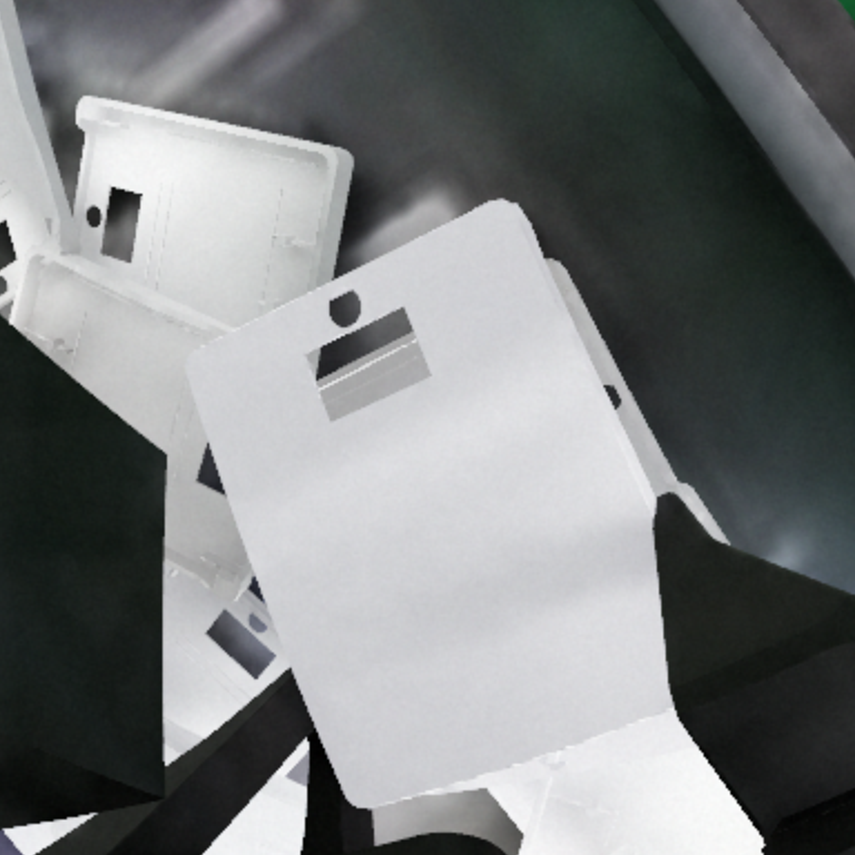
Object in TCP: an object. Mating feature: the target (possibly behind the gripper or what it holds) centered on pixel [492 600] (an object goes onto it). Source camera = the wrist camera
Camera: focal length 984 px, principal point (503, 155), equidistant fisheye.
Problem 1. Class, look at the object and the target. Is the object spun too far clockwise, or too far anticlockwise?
anticlockwise

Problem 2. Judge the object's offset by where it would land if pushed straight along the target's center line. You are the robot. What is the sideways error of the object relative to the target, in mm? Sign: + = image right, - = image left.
+1.0 mm

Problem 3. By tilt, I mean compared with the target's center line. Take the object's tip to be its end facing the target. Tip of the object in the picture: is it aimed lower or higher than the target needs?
lower

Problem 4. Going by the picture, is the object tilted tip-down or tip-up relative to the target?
tip-down

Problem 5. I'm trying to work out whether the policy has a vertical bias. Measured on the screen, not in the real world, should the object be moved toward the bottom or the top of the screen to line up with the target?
Bottom
